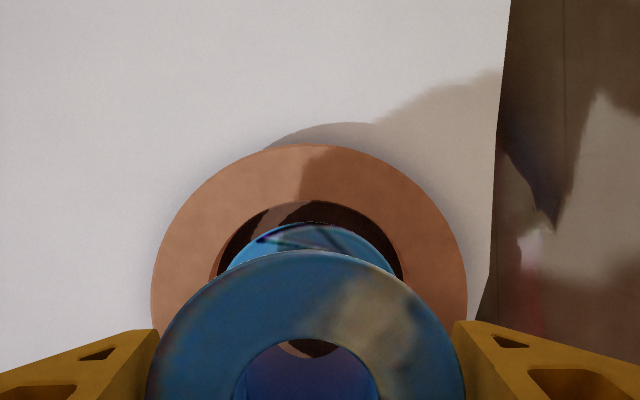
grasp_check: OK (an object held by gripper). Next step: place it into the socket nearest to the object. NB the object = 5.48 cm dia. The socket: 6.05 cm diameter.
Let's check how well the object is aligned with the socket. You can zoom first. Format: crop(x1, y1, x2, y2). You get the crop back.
crop(140, 50, 490, 400)
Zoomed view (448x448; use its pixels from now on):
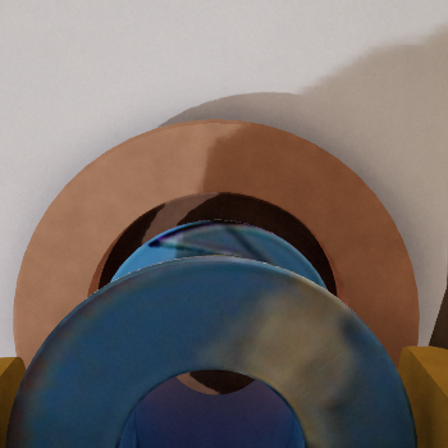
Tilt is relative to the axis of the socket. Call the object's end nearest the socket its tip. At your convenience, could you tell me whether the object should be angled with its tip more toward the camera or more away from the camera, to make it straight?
Toward
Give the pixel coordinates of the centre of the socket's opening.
[217, 324]
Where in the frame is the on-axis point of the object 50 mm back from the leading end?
[213, 438]
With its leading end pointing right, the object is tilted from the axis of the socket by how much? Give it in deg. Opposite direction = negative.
0
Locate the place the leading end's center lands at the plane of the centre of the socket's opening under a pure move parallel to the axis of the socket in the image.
[217, 338]
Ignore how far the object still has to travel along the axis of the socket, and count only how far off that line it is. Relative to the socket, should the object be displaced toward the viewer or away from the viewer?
Toward the viewer
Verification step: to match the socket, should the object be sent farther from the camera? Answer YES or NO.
NO
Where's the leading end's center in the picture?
[217, 340]
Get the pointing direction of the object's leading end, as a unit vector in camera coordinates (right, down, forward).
[-0.01, -0.03, 1.00]
